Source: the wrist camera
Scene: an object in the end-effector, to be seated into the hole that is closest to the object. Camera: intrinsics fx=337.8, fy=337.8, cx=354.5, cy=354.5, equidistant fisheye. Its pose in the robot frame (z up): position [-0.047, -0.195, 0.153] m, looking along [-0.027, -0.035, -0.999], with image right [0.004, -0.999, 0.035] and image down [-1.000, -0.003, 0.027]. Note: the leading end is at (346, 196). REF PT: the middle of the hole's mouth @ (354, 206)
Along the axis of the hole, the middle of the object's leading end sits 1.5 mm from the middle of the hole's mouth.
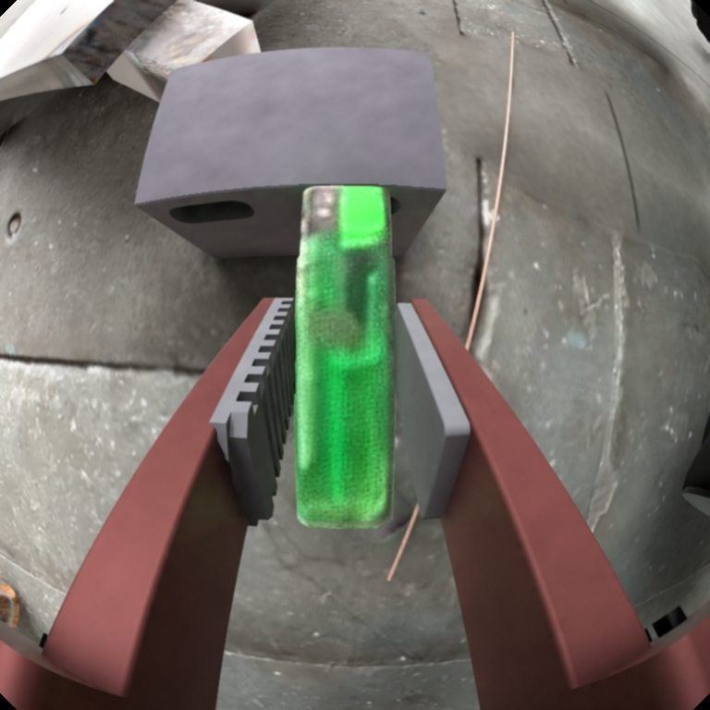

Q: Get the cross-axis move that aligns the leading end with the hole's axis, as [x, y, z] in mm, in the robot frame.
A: [0.0, -2.2, -9.8]
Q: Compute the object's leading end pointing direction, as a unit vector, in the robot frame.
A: [1.00, 0.00, -0.06]
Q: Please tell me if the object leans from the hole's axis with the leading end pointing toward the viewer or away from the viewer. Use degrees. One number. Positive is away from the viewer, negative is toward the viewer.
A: 3.7
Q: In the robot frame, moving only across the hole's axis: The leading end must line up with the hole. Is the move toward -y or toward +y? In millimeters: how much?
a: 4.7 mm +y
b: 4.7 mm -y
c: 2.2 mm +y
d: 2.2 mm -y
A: d
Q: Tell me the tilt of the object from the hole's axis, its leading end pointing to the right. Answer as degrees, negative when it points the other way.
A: 0.0
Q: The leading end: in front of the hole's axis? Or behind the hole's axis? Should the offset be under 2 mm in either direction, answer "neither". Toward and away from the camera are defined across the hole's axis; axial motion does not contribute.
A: in front
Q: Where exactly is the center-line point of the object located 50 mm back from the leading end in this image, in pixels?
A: (344, 399)
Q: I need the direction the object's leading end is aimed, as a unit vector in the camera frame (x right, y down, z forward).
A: [0.00, -1.00, 0.04]
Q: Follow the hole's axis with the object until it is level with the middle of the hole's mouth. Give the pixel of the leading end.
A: (346, 190)
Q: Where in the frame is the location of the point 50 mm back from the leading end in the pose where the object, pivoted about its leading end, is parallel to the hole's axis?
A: (345, 397)
